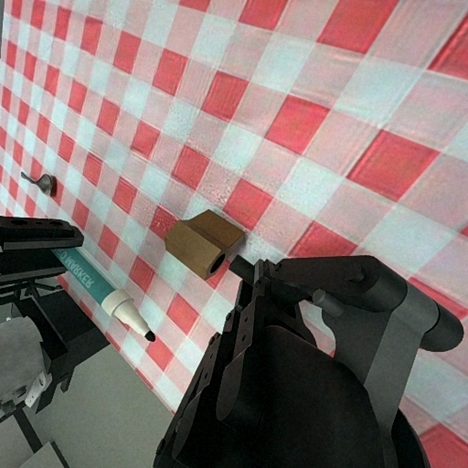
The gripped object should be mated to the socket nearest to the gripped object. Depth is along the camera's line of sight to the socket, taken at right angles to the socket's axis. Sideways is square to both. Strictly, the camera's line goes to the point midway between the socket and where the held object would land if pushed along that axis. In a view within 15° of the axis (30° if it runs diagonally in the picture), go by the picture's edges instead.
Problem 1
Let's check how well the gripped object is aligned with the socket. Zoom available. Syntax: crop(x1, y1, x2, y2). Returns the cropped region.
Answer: crop(180, 200, 280, 300)
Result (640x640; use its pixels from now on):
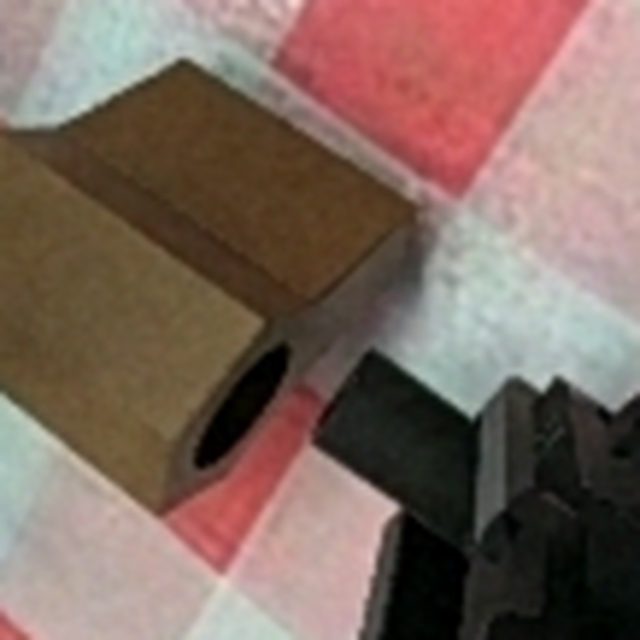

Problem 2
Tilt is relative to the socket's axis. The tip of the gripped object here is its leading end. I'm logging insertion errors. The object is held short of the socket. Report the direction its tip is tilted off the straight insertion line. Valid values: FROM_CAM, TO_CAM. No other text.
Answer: TO_CAM

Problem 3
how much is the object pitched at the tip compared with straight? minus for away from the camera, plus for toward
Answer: +16°
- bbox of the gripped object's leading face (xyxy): [306, 345, 373, 442]
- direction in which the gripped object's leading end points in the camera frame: [-0.82, -0.58, 0.01]
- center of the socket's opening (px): (244, 407)
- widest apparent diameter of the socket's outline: 155 px
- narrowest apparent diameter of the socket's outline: 40 px

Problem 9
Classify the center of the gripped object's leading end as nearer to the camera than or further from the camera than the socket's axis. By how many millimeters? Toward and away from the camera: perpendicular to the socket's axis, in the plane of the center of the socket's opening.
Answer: Unclear from this view: probably between 10.0 mm nearer and 3.0 mm further. I'd look again from closer, or from another side.
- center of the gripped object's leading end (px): (340, 393)

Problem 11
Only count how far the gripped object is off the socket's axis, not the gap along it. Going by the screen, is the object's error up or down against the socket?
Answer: The error is up on the screen.

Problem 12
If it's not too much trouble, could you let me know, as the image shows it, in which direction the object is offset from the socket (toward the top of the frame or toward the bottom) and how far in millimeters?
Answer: Toward the top of the frame, 8.7 mm
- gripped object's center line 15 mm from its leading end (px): (435, 461)
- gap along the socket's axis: 10.7 mm
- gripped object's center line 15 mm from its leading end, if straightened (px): (436, 462)
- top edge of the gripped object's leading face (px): (373, 345)
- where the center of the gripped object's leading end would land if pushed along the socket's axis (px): (275, 347)
